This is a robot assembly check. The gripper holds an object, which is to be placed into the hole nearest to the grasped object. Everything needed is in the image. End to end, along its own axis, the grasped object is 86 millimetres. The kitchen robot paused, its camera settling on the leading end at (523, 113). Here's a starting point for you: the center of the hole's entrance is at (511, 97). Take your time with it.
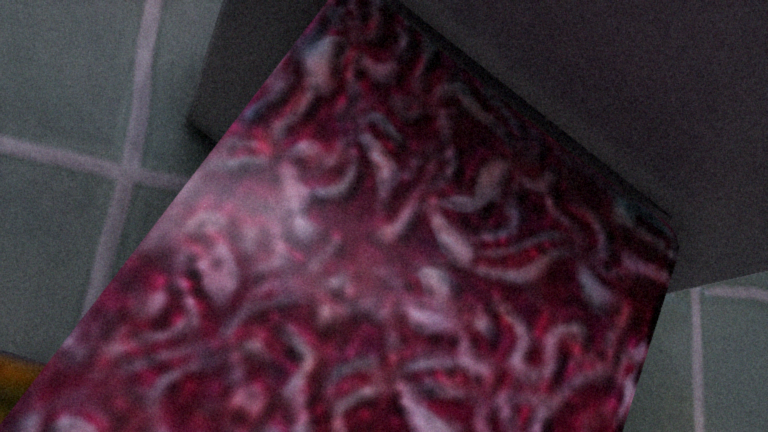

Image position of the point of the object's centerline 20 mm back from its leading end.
(462, 233)
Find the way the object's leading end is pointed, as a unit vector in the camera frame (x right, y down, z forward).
[0.45, -0.77, 0.46]
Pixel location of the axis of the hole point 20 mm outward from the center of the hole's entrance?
(449, 211)
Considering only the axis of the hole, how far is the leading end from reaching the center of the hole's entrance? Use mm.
3.0 mm
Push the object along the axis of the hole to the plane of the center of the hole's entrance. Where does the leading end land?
(531, 97)
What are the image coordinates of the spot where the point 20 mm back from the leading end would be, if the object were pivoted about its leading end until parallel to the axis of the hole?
(460, 233)
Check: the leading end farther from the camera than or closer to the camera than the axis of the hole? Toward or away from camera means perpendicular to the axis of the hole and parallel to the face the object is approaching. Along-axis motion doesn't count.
closer
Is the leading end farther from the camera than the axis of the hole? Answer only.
no
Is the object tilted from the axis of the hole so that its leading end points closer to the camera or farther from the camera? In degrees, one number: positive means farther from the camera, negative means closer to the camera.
+1
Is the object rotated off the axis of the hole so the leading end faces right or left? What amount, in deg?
1° left
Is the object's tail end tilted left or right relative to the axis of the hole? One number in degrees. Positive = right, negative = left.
+1
